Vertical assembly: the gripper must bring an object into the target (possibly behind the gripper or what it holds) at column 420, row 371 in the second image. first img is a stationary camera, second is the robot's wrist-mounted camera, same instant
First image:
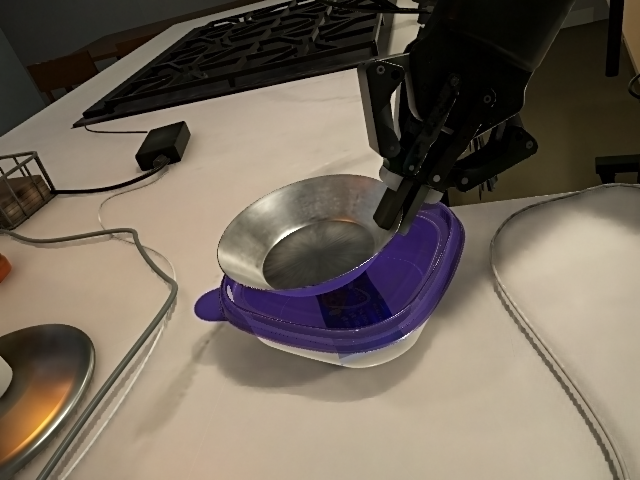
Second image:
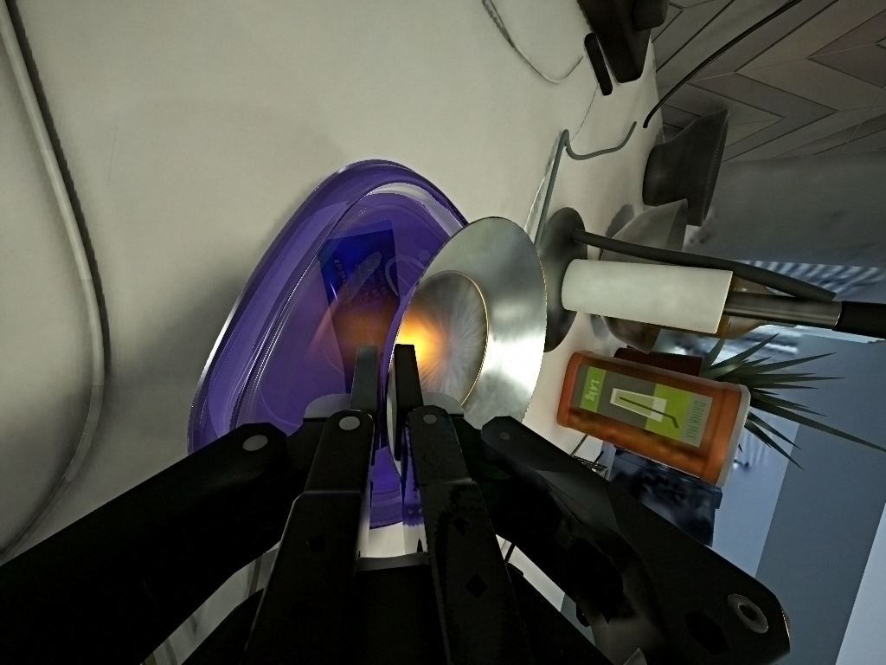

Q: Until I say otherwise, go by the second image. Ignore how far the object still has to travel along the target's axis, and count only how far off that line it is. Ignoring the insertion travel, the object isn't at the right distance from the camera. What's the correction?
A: Bring it closer to the camera.
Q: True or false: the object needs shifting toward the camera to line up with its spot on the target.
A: True
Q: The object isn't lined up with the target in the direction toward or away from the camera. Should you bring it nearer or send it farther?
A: Nearer
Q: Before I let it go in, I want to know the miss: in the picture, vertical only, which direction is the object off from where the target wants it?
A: Up
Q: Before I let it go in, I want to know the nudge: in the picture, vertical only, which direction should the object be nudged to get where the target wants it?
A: Down
